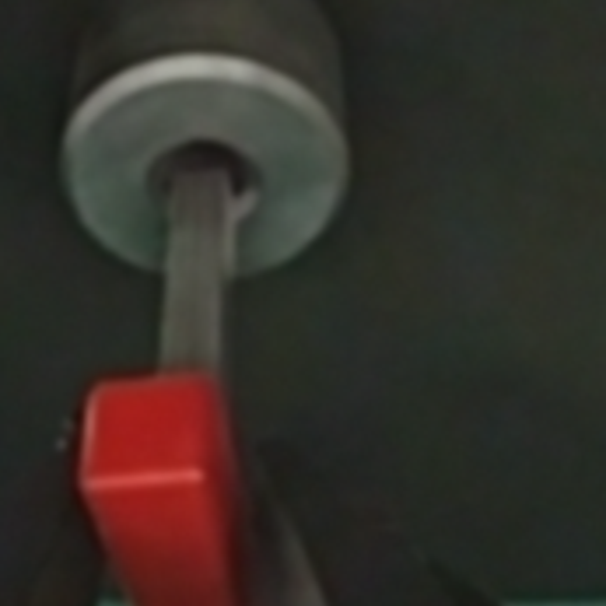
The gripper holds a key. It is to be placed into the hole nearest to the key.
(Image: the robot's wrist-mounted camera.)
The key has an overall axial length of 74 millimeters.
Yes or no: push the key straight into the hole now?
Yes. It's lined up and straight, so guide it straight in.
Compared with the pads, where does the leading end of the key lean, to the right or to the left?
right
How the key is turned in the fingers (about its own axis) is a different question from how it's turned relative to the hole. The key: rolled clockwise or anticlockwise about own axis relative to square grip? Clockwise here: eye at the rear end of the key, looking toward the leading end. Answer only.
anticlockwise
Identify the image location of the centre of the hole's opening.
[203, 183]
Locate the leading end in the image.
[204, 188]
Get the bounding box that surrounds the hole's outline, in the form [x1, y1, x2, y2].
[149, 141, 257, 224]
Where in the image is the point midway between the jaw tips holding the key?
[189, 481]
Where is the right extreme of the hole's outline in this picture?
[258, 186]
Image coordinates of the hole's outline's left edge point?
[148, 180]
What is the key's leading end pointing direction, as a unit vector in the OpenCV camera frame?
[0.02, -0.60, 0.80]
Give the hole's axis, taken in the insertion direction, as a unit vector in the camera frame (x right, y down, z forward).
[0.02, -0.61, 0.79]
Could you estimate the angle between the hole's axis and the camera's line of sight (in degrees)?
40 deg
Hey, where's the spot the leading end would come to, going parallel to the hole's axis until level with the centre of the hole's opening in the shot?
[204, 184]
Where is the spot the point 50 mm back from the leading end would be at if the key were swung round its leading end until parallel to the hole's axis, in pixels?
[191, 449]
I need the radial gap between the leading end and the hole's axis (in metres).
0.0003 m
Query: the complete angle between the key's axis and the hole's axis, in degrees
1 deg
